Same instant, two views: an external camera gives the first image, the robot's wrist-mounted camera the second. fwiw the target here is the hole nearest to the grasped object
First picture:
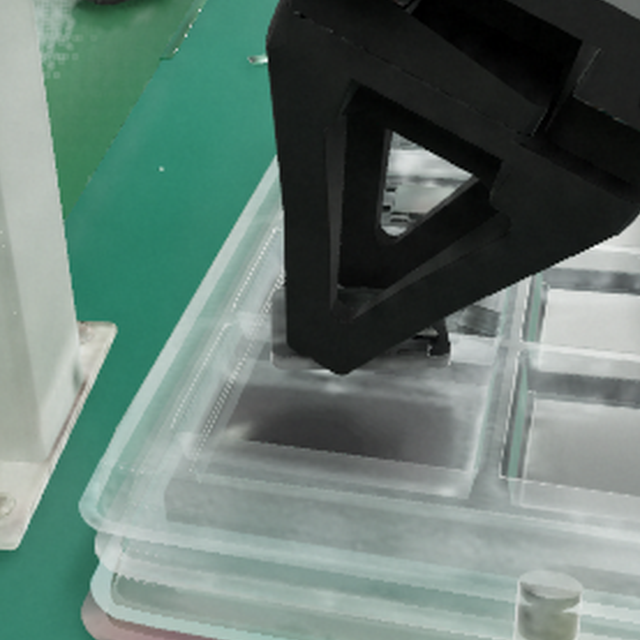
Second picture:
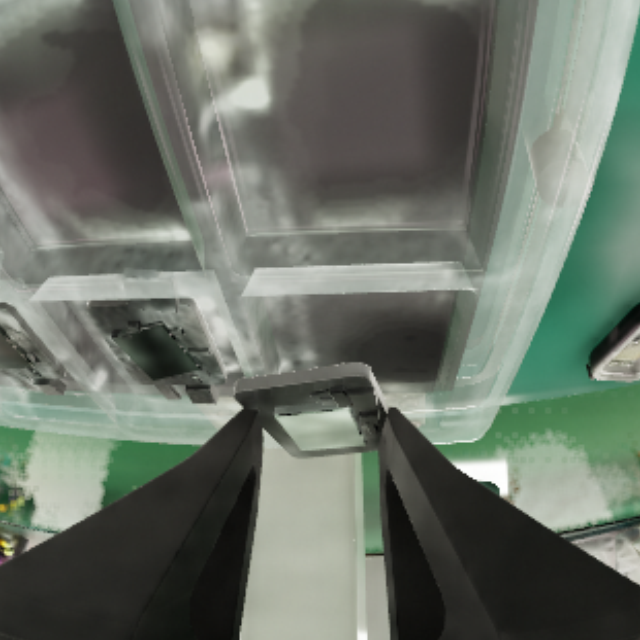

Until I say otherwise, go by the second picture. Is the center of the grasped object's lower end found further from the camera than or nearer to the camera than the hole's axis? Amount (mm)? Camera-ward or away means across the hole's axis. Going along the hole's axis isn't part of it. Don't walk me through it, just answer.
1.3 mm nearer
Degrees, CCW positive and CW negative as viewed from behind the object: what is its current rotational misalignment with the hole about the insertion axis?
14°
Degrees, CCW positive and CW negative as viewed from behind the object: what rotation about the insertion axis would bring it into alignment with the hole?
-14°
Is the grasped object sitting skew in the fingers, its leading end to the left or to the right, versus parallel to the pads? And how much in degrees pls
0°
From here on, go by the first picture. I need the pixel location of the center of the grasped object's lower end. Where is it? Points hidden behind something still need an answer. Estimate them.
(357, 333)
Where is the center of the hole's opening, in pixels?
(341, 389)
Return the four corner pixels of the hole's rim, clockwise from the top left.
(230, 321), (500, 351), (476, 472), (173, 430)
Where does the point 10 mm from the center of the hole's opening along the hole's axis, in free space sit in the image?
(342, 351)
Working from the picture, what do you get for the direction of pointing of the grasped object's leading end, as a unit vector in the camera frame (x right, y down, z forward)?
[0.05, 0.79, 0.61]
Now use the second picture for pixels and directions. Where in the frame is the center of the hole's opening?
(362, 378)
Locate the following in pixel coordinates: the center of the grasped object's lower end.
(324, 411)
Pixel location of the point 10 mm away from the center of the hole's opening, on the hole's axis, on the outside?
(363, 415)
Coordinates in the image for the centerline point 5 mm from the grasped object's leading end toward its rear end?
(324, 431)
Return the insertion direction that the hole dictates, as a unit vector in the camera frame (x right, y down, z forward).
[0.02, -0.75, 0.66]
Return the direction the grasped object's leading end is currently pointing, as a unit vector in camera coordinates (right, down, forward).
[0.03, -0.74, 0.67]
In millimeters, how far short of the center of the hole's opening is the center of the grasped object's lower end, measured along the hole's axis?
9.5 mm
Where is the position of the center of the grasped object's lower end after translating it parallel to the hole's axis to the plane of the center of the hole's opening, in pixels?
(325, 376)
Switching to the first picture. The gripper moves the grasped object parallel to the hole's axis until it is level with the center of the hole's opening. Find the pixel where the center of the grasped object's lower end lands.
(356, 368)
